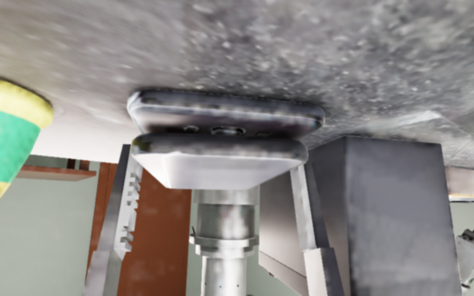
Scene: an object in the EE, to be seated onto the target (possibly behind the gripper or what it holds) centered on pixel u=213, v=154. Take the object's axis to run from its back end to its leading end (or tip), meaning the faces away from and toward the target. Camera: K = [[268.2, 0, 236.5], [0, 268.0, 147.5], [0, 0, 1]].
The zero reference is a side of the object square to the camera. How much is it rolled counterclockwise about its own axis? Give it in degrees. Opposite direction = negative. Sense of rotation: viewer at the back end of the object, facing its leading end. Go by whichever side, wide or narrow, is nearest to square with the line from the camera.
-3
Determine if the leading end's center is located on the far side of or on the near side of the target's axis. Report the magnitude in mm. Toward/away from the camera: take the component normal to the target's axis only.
Can't tell exactly from this view: probably between 3 mm to the far side and 18 mm to the far side. I'd look again from closer, or from another side.
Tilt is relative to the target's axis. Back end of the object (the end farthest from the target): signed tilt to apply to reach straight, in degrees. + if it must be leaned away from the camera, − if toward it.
2°
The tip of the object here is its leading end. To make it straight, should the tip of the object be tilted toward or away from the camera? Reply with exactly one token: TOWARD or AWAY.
TOWARD
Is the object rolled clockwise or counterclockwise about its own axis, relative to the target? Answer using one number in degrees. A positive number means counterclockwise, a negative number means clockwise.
2
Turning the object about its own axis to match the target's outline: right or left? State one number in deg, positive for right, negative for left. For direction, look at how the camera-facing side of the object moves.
2
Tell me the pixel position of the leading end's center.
(213, 165)
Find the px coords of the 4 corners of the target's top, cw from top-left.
(127, 109), (328, 126), (244, 171), (163, 167)
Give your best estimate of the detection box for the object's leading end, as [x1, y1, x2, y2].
[129, 127, 313, 180]
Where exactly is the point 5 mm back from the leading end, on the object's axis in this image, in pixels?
(213, 173)
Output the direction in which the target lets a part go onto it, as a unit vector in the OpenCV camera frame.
[0.02, -0.98, 0.21]
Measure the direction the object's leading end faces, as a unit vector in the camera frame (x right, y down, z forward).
[0.01, -0.97, 0.24]
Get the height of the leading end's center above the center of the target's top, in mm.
5
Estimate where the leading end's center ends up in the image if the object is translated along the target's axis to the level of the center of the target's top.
(214, 157)
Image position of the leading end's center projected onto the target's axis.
(213, 163)
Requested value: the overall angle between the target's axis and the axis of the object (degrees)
2
